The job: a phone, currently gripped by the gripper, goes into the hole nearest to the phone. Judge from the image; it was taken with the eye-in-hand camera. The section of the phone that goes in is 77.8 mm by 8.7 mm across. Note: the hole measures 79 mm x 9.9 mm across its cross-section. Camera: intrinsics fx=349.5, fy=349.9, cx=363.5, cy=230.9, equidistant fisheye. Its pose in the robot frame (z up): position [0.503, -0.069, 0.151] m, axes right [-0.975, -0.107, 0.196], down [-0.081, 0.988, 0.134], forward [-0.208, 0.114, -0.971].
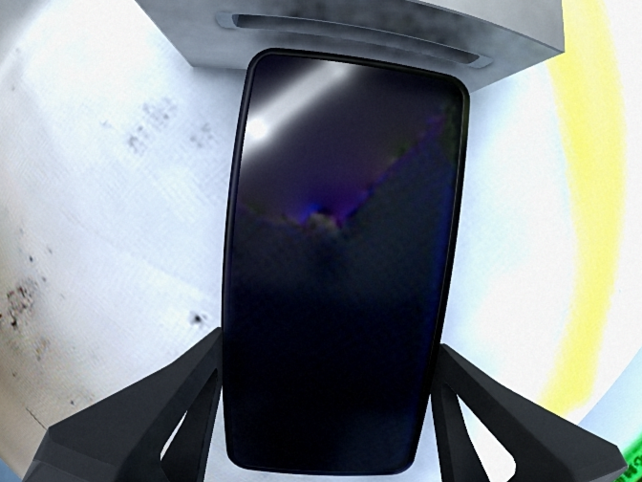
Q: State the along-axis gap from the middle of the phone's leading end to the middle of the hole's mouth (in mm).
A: 3.5 mm
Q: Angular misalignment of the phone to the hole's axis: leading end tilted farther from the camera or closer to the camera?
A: farther
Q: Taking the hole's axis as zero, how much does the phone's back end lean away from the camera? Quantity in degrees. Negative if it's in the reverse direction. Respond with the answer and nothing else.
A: -2.3
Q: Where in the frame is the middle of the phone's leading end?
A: (364, 60)
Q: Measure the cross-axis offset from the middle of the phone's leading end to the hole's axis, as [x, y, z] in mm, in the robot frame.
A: [4.5, 0.0, 13.7]
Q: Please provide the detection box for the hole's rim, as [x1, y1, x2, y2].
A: [233, 14, 478, 63]
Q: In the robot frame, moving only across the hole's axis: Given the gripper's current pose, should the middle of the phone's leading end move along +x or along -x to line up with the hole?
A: +x
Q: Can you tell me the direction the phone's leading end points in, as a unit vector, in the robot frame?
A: [-0.02, -1.00, -0.04]
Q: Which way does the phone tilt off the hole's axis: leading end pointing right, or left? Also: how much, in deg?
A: right, 0.7 deg
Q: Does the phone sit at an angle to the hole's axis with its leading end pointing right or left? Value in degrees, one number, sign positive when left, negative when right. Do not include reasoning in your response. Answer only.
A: -0.7
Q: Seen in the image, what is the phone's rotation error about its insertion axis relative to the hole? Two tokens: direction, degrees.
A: anticlockwise 3.5
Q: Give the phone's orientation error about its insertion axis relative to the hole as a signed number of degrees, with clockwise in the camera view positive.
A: -3.5°
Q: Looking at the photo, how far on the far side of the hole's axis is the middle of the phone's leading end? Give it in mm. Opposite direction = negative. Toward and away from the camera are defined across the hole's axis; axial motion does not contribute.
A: +14.2
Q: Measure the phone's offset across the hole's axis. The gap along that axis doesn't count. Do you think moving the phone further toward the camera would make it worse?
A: No
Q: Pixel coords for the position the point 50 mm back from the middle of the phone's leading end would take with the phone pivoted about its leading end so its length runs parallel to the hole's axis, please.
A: (348, 203)
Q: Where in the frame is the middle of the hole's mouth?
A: (359, 34)
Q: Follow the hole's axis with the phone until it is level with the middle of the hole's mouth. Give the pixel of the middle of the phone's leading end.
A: (365, 51)
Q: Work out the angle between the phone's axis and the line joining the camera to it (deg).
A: 66.5 deg
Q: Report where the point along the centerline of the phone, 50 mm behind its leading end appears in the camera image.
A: (346, 203)
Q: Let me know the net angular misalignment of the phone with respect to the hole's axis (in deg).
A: 2.4 deg
